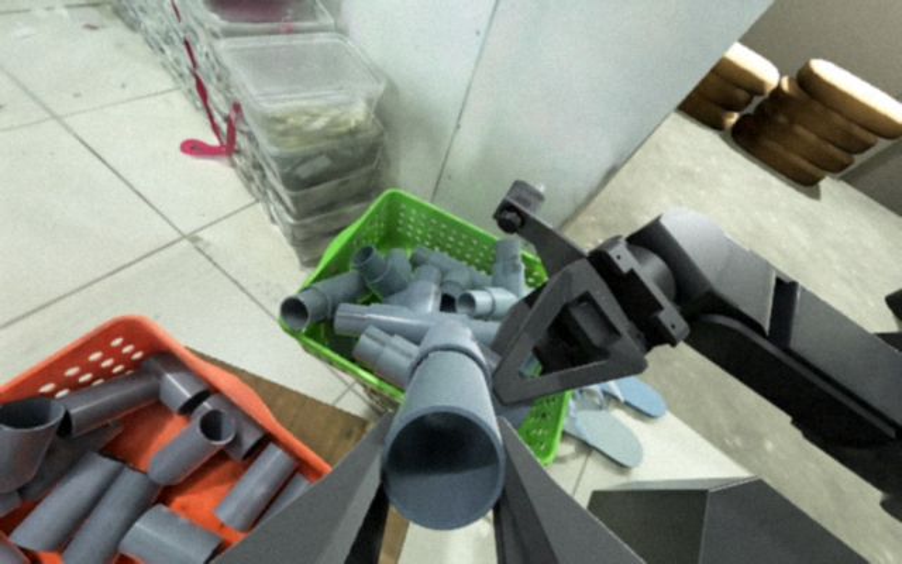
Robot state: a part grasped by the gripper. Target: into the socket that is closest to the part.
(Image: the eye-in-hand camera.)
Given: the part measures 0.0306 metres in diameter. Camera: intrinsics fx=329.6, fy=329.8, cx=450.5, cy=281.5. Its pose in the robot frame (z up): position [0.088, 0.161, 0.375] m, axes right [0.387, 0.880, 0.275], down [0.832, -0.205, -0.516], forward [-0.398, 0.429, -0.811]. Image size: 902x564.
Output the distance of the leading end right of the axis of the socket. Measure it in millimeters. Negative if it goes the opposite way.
0.2

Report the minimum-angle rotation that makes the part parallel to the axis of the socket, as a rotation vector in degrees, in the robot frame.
[-1, -1, 0]

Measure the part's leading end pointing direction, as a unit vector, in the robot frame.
[-0.40, 0.45, -0.80]

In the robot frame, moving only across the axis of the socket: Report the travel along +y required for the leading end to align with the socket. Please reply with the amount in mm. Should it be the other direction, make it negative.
-0.6

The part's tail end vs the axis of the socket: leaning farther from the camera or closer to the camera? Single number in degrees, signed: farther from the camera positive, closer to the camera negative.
1.3

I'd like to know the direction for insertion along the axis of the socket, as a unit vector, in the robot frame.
[-0.39, 0.43, -0.82]

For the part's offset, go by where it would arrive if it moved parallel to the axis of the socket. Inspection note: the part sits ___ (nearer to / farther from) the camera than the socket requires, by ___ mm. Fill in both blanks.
Nearer to, 1.5 mm

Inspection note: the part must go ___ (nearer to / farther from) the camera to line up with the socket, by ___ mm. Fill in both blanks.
Farther from, 1.5 mm
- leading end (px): (448, 388)
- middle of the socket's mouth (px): (448, 387)
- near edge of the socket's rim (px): (449, 348)
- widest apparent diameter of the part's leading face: 75 px
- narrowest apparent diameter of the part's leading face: 74 px
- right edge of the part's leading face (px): (486, 389)
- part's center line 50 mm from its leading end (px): (443, 453)
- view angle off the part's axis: 18.7°
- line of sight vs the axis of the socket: 17.1°
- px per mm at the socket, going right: 2.3
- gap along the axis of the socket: 7.1 mm
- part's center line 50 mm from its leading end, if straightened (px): (446, 449)
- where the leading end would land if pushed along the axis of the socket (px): (448, 383)
